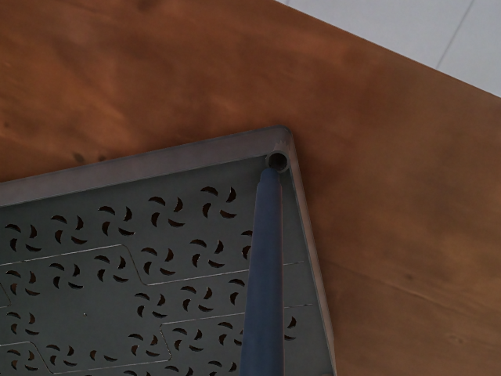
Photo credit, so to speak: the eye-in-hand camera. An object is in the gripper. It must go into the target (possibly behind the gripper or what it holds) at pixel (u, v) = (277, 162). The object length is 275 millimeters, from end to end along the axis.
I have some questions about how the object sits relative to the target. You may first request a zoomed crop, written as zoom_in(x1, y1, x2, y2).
zoom_in(230, 110, 330, 210)
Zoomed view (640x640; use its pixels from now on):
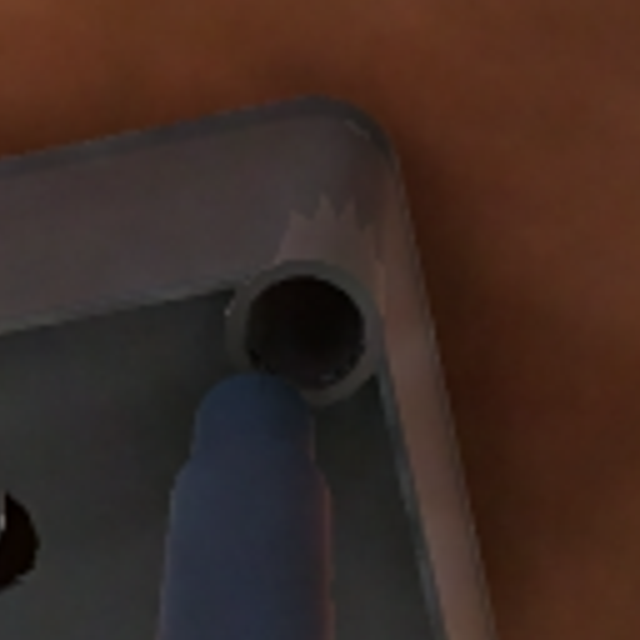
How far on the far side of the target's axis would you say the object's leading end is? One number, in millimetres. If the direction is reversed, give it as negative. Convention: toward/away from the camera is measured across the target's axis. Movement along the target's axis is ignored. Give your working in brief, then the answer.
Leading end at [254, 426], target at [304, 334]
Gap along the axis ≈ 2.7 mm
Pushed straight in, it lands at [255, 416]
Its miss has a component of 86.8 px to the far side
Scale that way ≈ 8.84 px/mm
Offset = 86.8 / 8.84 = 9.8 mm
Final answer: 9.8
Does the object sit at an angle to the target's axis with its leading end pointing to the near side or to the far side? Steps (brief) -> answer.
If it were straight, the object would be seen about 22° from end-on
It's seen about 26° from end-on
Its tail end leans 26 - 22 = 4° to the far side, so its leading end points to the near side
Final answer: Near side
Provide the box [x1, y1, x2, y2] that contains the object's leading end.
[195, 373, 313, 479]
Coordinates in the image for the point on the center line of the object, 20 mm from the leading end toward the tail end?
[250, 515]
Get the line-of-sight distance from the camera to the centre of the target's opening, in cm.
28.2 cm
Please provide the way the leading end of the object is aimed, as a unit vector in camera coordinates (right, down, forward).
[0.06, -0.46, 0.88]
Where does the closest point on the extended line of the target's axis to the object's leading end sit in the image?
[303, 343]
